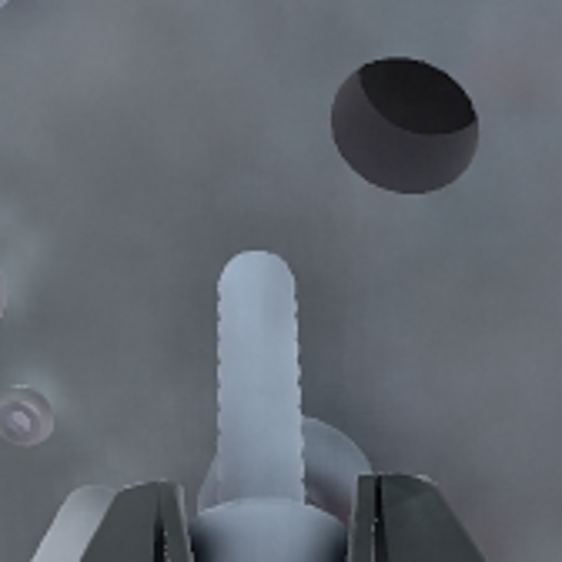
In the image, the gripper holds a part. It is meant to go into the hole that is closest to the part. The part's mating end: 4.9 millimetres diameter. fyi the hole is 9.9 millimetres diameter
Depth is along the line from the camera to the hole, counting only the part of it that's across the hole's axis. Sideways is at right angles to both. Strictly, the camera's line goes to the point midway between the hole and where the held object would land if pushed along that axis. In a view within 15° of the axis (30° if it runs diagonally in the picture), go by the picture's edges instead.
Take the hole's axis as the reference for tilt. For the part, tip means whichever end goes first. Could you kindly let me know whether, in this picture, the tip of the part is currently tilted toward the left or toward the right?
The tip is tilted toward the left.
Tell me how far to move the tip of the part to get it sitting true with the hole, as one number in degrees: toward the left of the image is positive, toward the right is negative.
-18°
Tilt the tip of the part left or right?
Right
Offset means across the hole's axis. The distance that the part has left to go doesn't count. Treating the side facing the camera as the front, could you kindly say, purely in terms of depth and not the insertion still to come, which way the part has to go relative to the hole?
Toward the front
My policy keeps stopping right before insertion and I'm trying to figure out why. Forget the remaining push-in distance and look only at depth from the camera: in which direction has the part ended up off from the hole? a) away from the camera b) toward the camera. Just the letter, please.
a
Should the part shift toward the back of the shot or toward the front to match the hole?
Toward the front
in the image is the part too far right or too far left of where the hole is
too far left
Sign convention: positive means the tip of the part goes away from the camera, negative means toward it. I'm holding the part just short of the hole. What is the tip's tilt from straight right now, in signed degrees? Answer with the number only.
-4
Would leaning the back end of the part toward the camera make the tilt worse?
No
